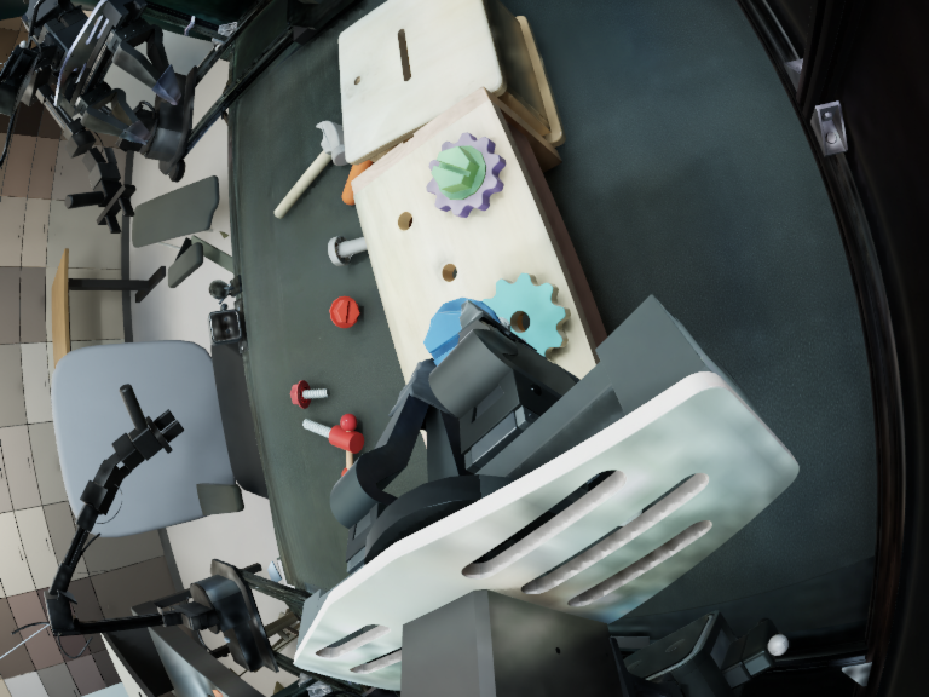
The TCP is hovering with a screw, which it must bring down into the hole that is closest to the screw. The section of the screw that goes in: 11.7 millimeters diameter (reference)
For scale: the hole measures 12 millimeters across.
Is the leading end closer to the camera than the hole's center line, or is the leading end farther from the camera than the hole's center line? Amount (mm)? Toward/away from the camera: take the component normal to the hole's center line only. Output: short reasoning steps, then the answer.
Leading end at (501, 327), hole at (519, 321)
Gap along the axis ≈ 16.2 mm
Pushed straight in, it lands at (515, 327)
Its miss has a component of 4.8 px farther from the camera
Scale that way ≈ 1.65 px/mm
Offset = 4.8 / 1.65 = 2.9 mm
Answer: 2.9 mm farther

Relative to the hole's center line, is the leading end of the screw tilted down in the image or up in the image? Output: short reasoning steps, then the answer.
Leading end at (501, 327)
50 mm back along its center line: (460, 339)
If it were straight, that would be at (445, 328)
The difference has a component of 11.0 px down in the image
At about 2.39 px/mm, that's 11.0 / 2.39 = 4.6 mm
Its rear end leans asin(4.6 / 50) = 5° that way, so its leading end points up in the image
Answer: Up

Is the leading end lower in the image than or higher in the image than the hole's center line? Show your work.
Leading end at (501, 327), hole at (519, 321)
Gap along the axis ≈ 16.2 mm
Pushed straight in, it lands at (515, 327)
Its miss has a component of 5.7 px down in the image
Scale that way ≈ 1.84 px/mm
Offset = 5.7 / 1.84 = 3.1 mm
Answer: Lower

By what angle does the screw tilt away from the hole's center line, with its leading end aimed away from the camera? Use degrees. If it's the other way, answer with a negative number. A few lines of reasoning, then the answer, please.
If it were straight, the screw would be seen about 28° from end-on
It's seen about 21° from end-on
Its rear end leans 28 - 21 = 7° closer to the camera, so its leading end points farther from the camera
Answer: +7

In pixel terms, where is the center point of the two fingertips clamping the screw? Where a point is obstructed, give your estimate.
(458, 339)

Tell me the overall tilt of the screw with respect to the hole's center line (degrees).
10
